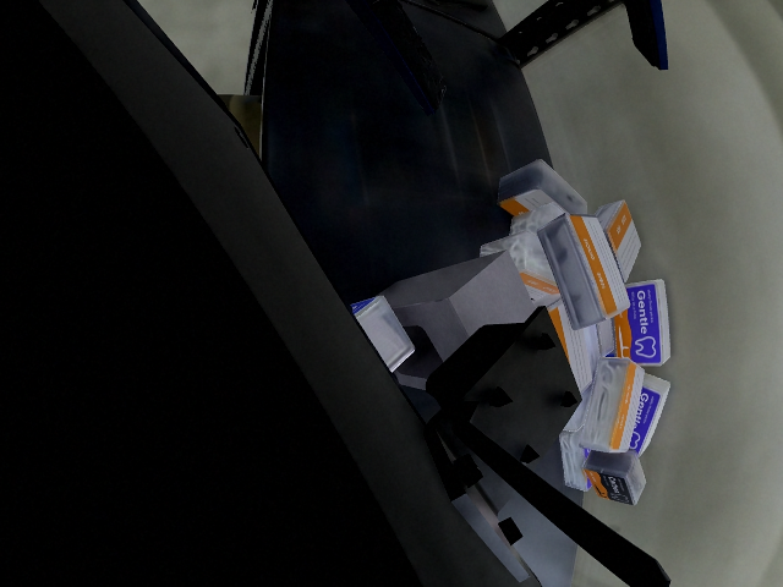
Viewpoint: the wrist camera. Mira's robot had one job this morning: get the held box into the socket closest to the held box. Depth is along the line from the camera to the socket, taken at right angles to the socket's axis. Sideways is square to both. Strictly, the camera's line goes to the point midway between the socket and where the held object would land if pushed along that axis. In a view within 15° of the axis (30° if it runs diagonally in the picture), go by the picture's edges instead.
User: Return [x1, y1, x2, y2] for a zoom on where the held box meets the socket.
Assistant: [280, 230, 490, 440]
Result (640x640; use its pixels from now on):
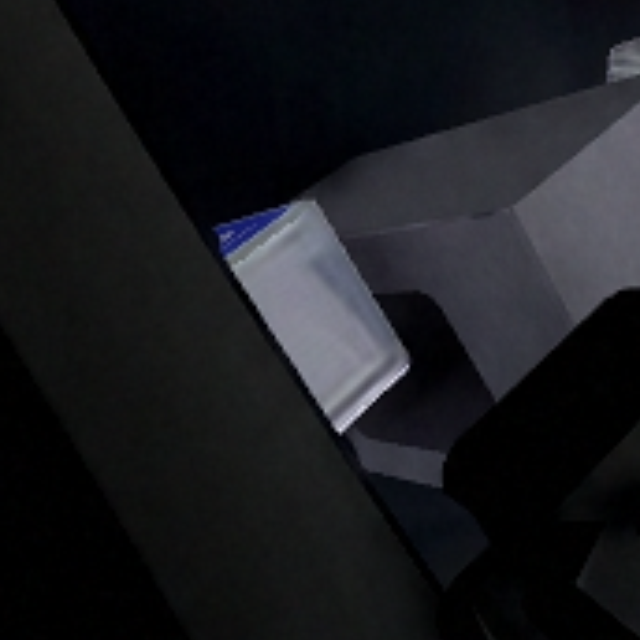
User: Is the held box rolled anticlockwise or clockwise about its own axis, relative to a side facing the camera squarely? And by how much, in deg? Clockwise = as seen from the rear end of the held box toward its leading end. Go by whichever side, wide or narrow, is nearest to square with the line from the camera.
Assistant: clockwise, 14°
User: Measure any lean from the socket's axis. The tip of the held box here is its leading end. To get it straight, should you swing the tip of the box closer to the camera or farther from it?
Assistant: closer
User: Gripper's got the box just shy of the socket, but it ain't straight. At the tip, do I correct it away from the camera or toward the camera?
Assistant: Toward
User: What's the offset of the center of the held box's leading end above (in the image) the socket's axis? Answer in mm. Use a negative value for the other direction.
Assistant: 24.7
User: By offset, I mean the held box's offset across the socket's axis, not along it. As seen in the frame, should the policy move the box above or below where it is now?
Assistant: Below
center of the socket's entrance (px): [391, 375]
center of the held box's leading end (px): [290, 289]
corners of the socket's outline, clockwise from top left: [274, 298], [432, 289], [534, 468], [361, 437]
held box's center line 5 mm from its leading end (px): [271, 304]
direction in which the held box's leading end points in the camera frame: [0.67, -0.51, 0.54]
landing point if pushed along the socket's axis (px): [309, 275]
